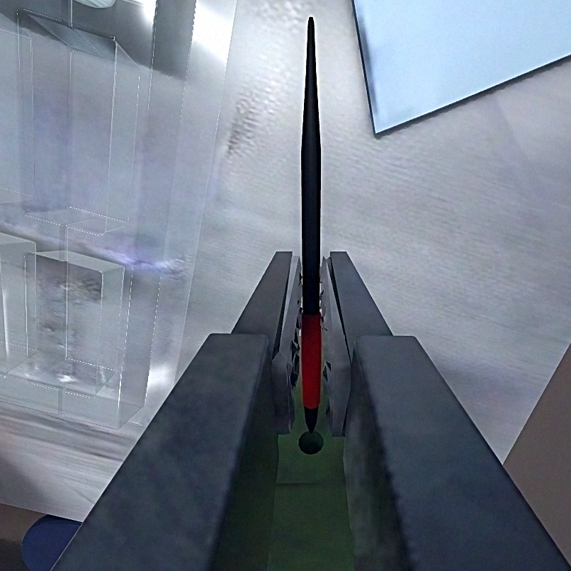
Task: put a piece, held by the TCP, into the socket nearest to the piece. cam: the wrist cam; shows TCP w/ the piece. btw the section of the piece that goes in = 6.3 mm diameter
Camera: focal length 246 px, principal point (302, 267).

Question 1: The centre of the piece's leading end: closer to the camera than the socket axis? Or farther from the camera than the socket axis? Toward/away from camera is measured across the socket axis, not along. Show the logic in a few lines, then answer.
Leading end at (311, 431), socket at (311, 442)
Gap along the axis ≈ 1.6 mm
Pushed straight in, it lands at (311, 435)
Its miss has a component of 6.1 px farther from the camera
Scale that way ≈ 2.8 px/mm
Offset = 6.1 / 2.8 = 2.2 mm
Answer: farther
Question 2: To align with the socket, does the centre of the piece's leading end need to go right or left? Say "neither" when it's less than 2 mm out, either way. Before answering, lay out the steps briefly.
Leading end at (311, 431), socket at (311, 442)
Gap along the axis ≈ 1.6 mm
Pushed straight in, it lands at (311, 435)
Its miss has a component of 1.1 px right
Scale that way ≈ 3.0 px/mm
Offset = 1.1 / 3.0 = 0.4 mm
Answer: neither
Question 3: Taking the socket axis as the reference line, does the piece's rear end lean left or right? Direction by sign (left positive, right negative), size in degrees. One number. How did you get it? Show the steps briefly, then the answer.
Leading end at (311, 431)
50 mm back along its center line: (311, 292)
If it were straight, that would be at (298, 292)
The difference has a component of 13.3 px right
At about 3.54 px/mm, that's 13.3 / 3.54 = 3.8 mm
Its rear end leans asin(3.8 / 50) = 4° that way, so its leading end points left
Answer: -4
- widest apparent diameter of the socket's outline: 25 px
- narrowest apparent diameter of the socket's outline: 23 px
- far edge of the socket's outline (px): (309, 430)
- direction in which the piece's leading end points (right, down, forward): [0.01, 0.96, 0.26]
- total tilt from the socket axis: 4°
